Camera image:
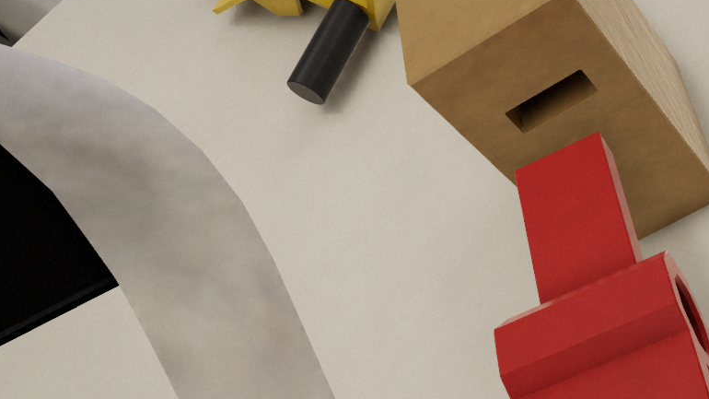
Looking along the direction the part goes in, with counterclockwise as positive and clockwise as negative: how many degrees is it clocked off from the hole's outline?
-6.1°
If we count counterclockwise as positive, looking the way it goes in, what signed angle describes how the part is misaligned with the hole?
-6.1°
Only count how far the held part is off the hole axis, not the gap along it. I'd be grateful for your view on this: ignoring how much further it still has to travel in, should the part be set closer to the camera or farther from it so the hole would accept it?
farther
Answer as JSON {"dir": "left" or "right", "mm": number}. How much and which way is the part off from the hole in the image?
{"dir": "left", "mm": 1}
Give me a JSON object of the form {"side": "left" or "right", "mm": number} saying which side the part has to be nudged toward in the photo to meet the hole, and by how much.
{"side": "right", "mm": 1}
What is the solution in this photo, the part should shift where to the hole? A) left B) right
B
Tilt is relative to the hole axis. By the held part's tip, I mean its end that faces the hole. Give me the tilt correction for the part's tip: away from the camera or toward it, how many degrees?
Toward the camera, 3.9°
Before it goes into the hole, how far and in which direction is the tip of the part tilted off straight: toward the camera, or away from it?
3.9° away from the camera
